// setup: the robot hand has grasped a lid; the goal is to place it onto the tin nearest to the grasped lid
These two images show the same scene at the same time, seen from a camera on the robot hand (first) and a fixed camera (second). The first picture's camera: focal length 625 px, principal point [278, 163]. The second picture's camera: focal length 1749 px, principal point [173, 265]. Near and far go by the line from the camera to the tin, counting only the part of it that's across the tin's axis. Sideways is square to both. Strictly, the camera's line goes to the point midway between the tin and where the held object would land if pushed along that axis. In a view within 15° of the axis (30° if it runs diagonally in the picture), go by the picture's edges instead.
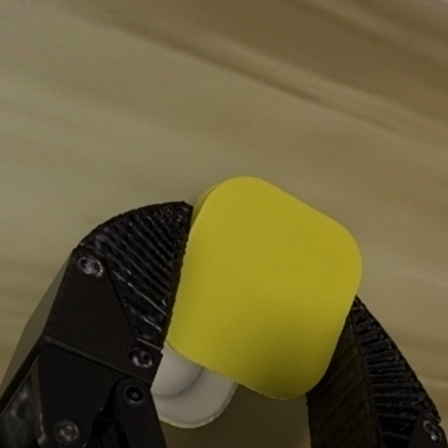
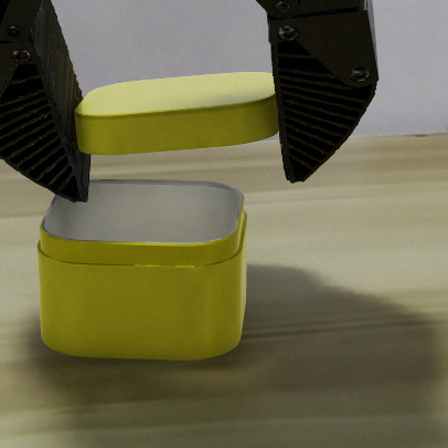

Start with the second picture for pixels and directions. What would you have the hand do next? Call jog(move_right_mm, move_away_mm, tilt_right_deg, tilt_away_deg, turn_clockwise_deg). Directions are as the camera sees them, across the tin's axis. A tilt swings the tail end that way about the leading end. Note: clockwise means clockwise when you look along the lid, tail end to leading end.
jog(-10.8, -21.1, 5, -6, 0)
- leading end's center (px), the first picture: [254, 285]
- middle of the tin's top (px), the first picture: [180, 330]
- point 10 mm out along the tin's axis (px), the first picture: [190, 337]
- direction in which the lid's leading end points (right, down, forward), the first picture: [-0.39, 0.17, 0.90]
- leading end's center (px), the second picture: [182, 130]
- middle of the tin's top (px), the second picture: [144, 209]
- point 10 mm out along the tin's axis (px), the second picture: [143, 174]
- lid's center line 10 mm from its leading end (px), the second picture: [178, 95]
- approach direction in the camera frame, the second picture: [0.01, 0.93, 0.36]
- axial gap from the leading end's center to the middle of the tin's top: 16 mm
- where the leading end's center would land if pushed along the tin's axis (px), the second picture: [182, 184]
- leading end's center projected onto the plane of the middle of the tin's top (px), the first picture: [234, 278]

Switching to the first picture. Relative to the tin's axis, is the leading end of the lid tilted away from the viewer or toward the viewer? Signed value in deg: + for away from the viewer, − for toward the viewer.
+6

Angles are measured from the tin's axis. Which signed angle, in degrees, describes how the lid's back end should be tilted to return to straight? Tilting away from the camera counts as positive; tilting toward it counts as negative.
+6°
